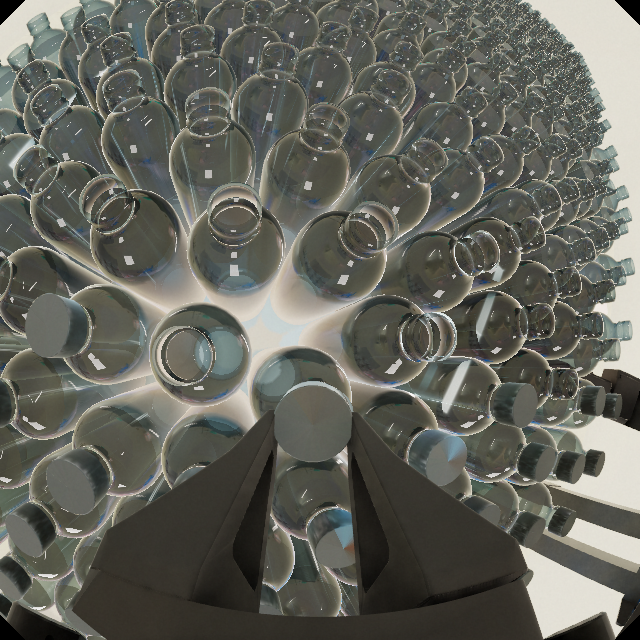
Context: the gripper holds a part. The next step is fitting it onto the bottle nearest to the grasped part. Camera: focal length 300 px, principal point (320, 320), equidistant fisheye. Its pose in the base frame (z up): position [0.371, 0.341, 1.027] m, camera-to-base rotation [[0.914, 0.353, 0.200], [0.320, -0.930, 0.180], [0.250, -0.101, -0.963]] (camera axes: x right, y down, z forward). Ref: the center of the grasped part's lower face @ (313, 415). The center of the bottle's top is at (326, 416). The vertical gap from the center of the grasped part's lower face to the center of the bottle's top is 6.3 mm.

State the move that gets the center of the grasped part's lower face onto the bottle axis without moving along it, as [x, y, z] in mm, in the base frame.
[7.6, 0.6, 0.0]
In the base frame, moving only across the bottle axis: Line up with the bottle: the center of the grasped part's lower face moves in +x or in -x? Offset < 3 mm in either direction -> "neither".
+x
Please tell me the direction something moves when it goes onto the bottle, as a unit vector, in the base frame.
[0.00, 0.00, -1.00]
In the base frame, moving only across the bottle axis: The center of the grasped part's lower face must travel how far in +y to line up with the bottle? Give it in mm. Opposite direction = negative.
0.6
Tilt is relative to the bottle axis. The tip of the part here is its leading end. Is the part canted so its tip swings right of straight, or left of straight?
Right
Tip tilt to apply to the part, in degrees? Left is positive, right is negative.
+13.5°
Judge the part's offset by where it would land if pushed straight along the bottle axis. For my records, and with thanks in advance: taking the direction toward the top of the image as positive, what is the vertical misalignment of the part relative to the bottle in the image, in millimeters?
+2.0 mm
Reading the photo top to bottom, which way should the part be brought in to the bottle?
Toward the bottom
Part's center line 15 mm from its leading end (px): (312, 424)
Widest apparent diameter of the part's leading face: 70 px
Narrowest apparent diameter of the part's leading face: 67 px
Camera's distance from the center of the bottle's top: 12.9 cm
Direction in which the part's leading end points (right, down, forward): [-0.02, 0.12, 0.99]
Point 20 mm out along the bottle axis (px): (341, 427)
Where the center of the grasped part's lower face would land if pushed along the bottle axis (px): (309, 412)
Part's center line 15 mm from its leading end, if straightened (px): (322, 424)
